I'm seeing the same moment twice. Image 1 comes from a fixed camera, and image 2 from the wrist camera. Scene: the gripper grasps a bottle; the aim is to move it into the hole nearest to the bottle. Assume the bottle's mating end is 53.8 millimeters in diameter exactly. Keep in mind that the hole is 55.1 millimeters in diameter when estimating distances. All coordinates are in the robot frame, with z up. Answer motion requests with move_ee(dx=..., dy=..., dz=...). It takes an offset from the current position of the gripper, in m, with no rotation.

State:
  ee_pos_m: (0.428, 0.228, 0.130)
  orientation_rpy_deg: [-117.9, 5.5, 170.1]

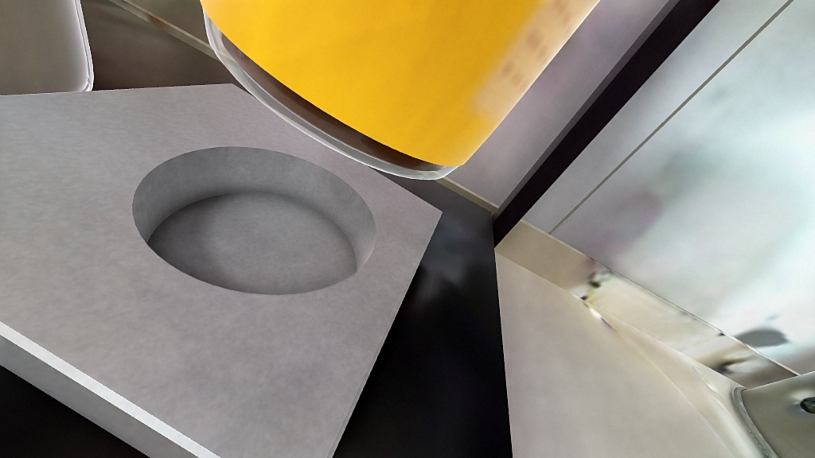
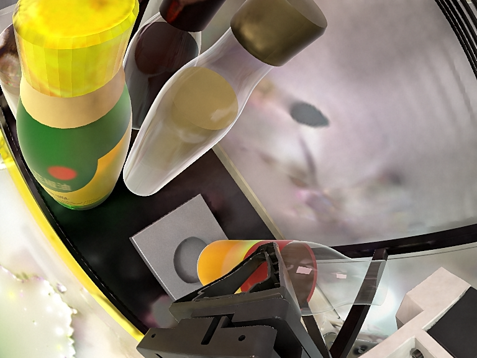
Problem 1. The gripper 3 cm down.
move_ee(dx=0.000, dy=0.000, dz=-0.030)
